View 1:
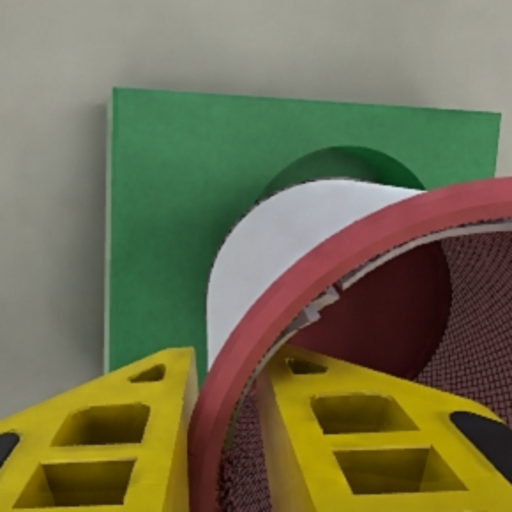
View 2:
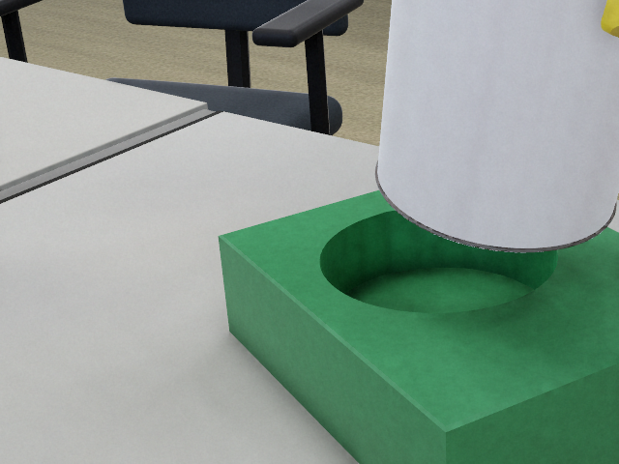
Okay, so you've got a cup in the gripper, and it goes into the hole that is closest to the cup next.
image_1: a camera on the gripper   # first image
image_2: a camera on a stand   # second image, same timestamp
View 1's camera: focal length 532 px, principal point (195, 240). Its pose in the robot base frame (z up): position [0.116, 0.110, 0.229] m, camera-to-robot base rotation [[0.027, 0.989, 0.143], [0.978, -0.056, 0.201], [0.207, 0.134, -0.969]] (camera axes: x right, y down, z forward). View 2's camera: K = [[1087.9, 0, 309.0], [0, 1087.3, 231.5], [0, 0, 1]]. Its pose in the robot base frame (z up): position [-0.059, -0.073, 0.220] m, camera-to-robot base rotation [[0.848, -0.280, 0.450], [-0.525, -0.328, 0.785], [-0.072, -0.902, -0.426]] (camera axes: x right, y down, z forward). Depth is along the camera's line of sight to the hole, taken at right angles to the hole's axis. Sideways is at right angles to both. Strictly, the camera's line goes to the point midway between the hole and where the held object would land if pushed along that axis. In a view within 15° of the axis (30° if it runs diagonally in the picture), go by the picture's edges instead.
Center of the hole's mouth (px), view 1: (344, 257)
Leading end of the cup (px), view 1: (327, 300)
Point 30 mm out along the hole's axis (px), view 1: (387, 272)
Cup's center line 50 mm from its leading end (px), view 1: (383, 364)
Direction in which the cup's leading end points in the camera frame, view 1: [-0.01, -0.18, 0.98]
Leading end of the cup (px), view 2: (493, 188)
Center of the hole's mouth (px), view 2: (437, 254)
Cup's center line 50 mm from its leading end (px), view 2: (519, 50)
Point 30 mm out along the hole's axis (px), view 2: (435, 176)
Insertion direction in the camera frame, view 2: [0.07, 0.90, 0.43]
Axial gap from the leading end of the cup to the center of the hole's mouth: 30.5 mm
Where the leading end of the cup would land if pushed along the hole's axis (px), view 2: (493, 269)
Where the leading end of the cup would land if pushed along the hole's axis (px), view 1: (291, 280)
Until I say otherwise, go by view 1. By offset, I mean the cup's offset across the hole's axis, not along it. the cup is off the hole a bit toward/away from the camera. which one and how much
toward, 16.1 mm
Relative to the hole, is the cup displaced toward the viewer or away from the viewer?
Toward the viewer
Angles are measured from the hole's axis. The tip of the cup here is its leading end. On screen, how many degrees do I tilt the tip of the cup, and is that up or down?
7°, down
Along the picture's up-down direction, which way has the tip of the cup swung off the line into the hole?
Upward
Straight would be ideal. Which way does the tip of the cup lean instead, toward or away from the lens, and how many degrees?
Away from the lens, 9°
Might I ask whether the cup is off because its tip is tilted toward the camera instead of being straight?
No
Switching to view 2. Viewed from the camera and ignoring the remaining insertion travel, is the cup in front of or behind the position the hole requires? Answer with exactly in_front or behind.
in_front
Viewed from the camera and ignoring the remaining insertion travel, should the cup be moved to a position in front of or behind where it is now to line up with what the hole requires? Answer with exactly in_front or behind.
behind
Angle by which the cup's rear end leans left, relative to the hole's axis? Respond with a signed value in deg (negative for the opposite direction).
-9
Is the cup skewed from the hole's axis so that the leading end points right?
No
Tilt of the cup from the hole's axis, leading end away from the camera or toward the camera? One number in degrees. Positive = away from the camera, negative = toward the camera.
7
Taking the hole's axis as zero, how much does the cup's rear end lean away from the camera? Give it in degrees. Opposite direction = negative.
-7
